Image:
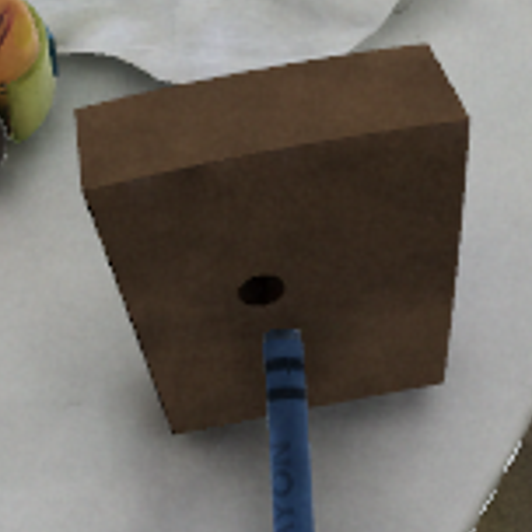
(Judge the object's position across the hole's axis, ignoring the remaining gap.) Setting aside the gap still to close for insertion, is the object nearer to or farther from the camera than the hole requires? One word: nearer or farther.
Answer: farther
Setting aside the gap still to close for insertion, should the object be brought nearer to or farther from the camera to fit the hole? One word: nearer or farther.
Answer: nearer
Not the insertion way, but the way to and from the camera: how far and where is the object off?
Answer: 7.9 mm too far from the camera
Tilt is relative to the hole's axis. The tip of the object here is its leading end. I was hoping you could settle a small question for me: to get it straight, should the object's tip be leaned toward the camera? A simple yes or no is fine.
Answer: No
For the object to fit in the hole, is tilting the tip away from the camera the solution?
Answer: Yes
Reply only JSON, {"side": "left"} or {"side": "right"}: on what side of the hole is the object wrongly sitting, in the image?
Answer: {"side": "right"}
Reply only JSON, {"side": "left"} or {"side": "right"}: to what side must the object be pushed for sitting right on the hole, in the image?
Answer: {"side": "left"}
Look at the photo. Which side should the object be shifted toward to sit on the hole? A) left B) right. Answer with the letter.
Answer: A
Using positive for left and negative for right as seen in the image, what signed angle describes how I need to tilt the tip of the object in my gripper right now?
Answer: 9°
